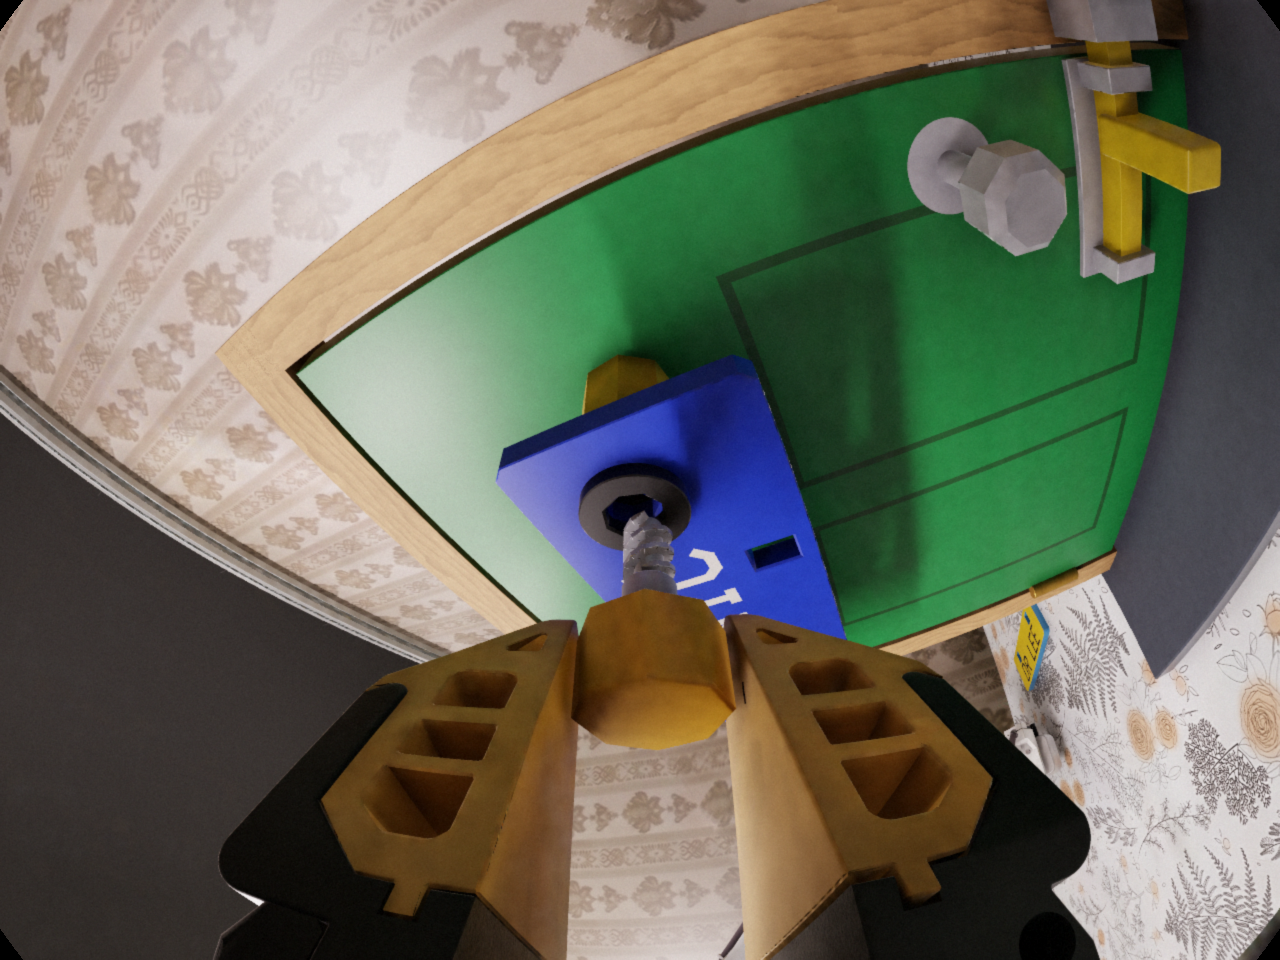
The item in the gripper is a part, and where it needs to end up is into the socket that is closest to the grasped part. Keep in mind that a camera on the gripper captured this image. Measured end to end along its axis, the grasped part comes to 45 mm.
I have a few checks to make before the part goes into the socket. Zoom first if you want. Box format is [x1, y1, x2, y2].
[510, 450, 800, 740]
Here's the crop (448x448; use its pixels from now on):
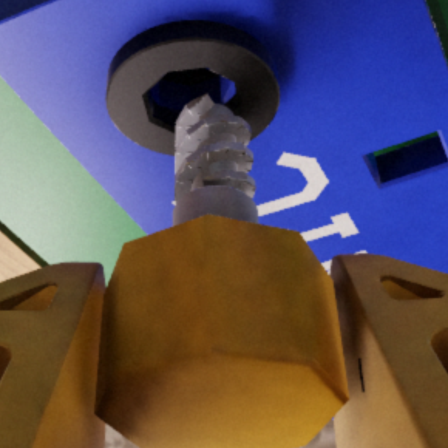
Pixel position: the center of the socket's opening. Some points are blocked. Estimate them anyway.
(192, 103)
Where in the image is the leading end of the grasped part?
(212, 118)
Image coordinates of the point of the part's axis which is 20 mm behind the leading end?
(215, 230)
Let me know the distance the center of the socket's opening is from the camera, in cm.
11.4 cm
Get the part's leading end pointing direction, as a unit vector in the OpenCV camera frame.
[-0.01, -0.60, 0.80]
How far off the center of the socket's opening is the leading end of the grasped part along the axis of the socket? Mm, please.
1.6 mm
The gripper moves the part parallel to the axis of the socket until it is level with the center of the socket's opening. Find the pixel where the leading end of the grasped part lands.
(212, 109)
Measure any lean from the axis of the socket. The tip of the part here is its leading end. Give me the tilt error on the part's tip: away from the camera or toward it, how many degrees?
Away from the camera, 6°
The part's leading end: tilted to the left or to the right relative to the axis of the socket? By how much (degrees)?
right, 1°
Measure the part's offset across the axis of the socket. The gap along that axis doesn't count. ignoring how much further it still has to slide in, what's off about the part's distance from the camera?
it's too far
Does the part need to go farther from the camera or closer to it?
Closer to the camera, by 1.5 mm.
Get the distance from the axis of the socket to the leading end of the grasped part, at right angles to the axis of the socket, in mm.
3.0 mm
